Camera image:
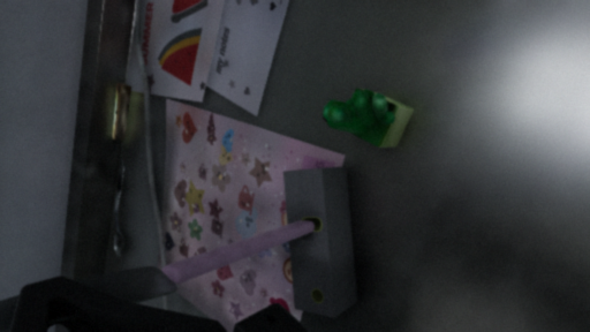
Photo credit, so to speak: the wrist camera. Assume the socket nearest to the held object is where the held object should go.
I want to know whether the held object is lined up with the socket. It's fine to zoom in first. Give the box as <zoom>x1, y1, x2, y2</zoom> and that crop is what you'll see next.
<zoom>230, 150, 350, 270</zoom>
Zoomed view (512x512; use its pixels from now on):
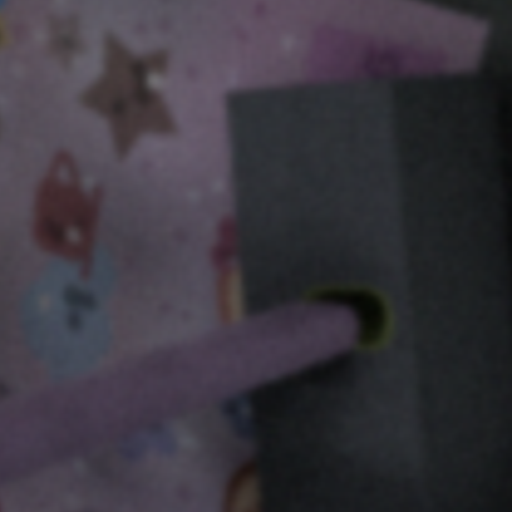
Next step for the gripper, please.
Tilt the held object's tail end 2° to the near side, pivoting on its leading end. Move the held object 1.9 mm to the near side. Then push it straight in.
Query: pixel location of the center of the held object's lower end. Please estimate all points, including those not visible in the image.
(330, 322)
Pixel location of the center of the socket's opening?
(345, 317)
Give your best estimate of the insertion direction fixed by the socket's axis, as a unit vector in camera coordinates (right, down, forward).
[0.61, -0.05, 0.79]
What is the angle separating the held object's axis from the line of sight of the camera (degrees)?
40°
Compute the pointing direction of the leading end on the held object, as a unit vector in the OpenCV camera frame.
[0.63, -0.09, 0.77]
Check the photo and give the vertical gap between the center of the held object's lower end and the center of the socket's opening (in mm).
1.9 mm
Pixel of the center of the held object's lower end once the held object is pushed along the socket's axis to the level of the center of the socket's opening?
(337, 320)
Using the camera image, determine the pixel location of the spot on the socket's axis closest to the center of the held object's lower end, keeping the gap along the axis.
(338, 319)
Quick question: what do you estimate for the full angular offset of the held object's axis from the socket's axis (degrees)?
3°
